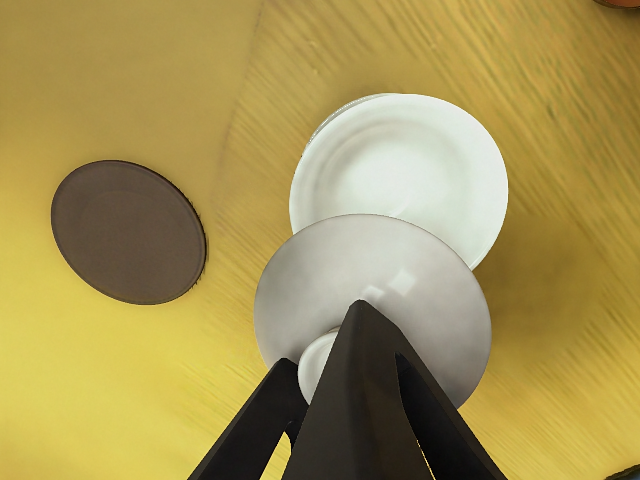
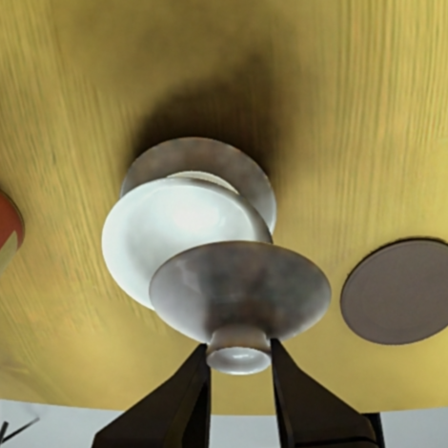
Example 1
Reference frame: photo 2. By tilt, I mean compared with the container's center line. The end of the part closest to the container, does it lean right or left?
It leans left.
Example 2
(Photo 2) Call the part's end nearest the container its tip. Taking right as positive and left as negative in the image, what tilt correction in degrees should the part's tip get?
4°
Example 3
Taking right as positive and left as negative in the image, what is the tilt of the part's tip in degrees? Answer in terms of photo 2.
-4°
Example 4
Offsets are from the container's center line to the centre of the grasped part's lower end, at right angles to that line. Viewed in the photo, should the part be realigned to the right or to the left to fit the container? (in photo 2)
Left
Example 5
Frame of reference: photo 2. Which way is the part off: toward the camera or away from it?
Toward the camera, 14.9 mm.
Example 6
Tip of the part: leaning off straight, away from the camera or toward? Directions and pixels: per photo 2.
Toward
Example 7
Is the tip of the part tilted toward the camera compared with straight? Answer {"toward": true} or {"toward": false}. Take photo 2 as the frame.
{"toward": true}
